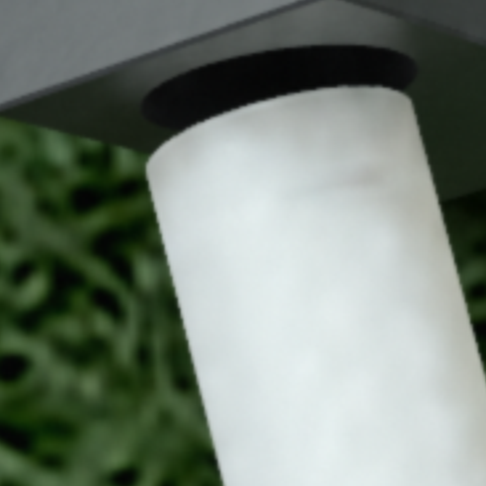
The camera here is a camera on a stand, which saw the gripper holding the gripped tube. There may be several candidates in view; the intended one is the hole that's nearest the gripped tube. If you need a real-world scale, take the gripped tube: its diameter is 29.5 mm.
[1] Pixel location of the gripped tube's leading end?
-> (278, 135)
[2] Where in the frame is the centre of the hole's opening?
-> (279, 90)
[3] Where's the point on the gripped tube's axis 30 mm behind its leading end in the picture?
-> (346, 399)
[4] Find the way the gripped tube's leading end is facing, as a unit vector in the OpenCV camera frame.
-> [-0.24, -0.93, 0.26]
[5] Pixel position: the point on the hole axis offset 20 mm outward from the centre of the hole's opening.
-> (306, 268)
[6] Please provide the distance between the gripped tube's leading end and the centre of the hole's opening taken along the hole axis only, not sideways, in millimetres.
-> 4.2 mm
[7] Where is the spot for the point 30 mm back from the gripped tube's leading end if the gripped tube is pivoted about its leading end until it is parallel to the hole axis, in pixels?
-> (318, 405)
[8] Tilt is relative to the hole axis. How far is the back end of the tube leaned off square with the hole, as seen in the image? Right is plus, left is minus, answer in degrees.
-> 6°
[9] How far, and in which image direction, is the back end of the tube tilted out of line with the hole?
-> 6° to the right
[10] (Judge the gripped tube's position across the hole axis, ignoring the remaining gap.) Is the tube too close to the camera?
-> No.
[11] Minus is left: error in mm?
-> -0.8 mm
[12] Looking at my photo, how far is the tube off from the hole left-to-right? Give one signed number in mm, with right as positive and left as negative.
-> -0.8 mm
